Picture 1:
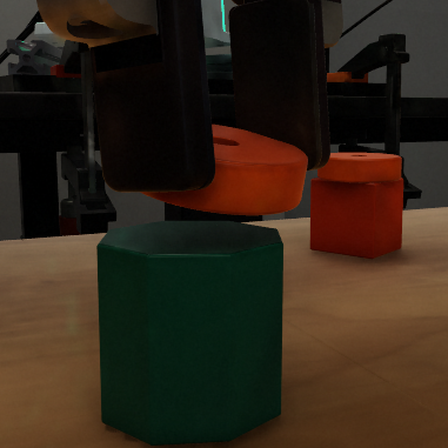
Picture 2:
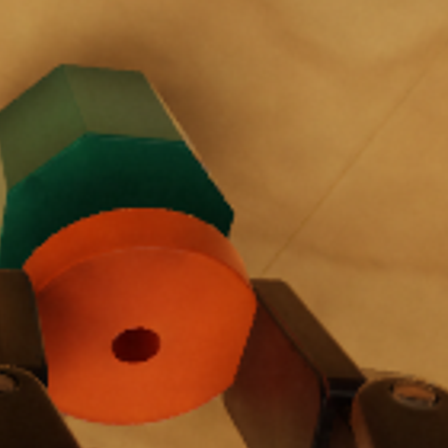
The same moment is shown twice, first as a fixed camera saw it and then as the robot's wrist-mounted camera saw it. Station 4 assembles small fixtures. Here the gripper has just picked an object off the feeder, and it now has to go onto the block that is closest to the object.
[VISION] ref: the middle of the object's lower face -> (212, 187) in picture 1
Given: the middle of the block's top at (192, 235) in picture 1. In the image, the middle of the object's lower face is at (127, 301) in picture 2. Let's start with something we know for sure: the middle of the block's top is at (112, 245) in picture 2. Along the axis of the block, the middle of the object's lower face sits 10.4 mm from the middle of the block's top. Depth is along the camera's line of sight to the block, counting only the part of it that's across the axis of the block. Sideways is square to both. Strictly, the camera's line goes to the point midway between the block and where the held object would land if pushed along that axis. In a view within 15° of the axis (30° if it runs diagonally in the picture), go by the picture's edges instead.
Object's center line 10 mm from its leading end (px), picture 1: (220, 140)
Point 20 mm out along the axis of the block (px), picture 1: (191, 140)
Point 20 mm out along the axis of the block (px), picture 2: (133, 305)
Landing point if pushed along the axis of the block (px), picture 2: (116, 270)
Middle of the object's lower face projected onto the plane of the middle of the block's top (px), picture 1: (212, 236)
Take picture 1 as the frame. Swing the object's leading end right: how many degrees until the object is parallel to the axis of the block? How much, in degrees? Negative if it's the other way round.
+8.4
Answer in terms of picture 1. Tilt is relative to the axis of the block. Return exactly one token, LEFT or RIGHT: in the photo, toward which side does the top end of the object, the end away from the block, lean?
RIGHT
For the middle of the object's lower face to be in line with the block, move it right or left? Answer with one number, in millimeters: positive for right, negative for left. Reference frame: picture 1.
-4.2
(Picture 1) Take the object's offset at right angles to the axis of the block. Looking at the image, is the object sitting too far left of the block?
No
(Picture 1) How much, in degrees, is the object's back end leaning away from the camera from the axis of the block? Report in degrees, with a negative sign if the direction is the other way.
-8.2
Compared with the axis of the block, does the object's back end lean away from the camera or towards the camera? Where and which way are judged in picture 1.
Towards
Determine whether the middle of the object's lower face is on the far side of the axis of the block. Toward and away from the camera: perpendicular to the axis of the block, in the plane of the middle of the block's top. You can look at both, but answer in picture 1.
No
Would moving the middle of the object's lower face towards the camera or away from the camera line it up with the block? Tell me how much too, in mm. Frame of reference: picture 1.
2.1 mm away
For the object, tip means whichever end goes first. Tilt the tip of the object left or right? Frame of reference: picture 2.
Left
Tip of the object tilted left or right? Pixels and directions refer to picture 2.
Right
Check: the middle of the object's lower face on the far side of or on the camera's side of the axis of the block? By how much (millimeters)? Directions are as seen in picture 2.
4.7 mm to the far side
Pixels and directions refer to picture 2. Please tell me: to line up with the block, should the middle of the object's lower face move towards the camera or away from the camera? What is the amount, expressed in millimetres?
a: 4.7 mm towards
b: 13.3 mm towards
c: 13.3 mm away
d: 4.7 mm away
a
